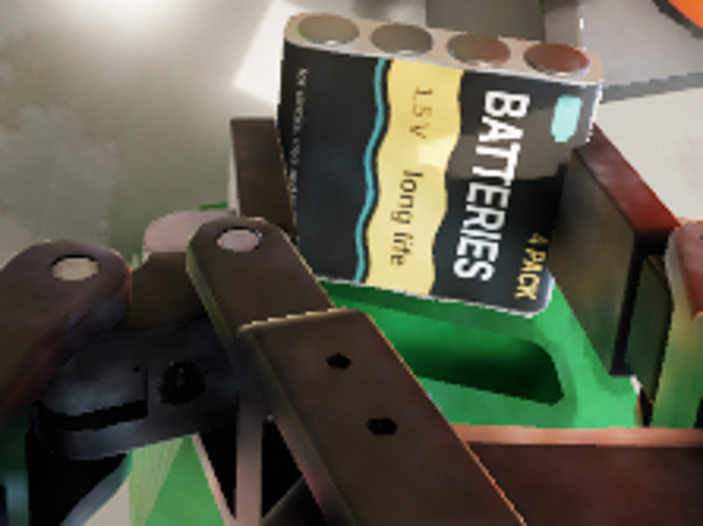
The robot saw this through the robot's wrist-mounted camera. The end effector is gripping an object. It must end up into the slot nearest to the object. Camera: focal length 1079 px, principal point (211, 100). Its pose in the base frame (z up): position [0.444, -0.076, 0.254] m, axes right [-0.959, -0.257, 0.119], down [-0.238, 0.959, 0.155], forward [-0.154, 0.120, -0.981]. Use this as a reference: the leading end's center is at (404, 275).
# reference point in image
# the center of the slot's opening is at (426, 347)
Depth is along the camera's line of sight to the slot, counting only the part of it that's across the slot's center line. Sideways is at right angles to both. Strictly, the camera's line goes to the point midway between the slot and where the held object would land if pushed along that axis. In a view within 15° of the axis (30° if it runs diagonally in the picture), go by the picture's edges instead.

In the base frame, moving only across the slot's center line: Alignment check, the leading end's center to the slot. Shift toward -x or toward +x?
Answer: -x
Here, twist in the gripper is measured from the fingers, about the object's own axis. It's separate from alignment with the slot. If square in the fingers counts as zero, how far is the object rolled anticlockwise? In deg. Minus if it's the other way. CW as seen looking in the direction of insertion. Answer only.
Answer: -14
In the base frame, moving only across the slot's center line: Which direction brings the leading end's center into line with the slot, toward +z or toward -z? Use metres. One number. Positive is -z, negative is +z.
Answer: -0.0067
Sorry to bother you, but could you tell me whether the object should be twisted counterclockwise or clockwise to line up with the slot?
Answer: Counterclockwise
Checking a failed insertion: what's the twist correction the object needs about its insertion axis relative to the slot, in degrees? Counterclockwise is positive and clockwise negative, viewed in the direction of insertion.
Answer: 14°
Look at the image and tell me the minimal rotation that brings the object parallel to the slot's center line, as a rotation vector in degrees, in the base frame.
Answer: [-6, -7, -13]
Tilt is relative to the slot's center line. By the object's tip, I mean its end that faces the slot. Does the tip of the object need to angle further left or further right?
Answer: Further left
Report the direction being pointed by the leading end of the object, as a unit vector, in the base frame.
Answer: [-0.26, 0.89, -0.37]
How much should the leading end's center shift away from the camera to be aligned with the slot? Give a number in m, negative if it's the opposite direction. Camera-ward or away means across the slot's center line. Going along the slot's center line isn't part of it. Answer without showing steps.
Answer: -0.0039
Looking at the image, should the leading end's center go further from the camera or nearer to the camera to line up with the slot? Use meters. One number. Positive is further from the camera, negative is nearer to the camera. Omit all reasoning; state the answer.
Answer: -0.0039
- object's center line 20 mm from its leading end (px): (419, 174)
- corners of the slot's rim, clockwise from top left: (287, 286), (548, 344), (568, 408), (290, 349)
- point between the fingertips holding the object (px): (412, 160)
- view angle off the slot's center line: 49°
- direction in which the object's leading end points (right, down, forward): [-0.03, 0.86, 0.51]
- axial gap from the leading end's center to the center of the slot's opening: 0.0073 m
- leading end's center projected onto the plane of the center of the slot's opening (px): (387, 304)
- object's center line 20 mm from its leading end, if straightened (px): (454, 186)
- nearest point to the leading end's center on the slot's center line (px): (444, 317)
